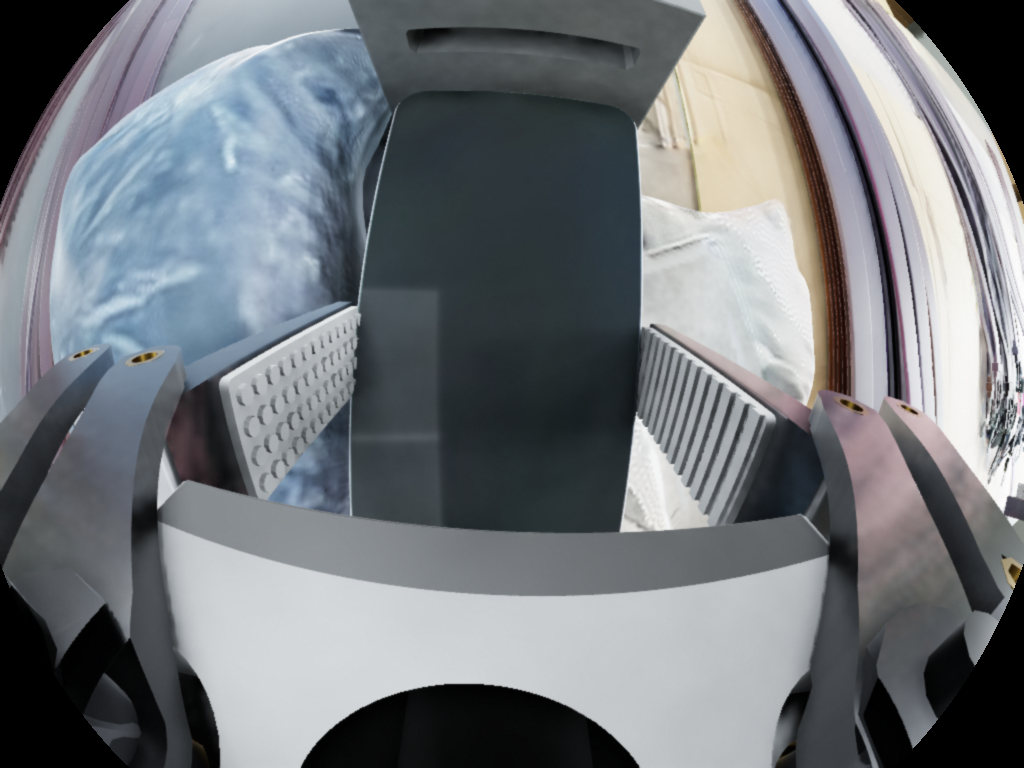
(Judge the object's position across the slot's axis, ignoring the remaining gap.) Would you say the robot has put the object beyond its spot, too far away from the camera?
Yes
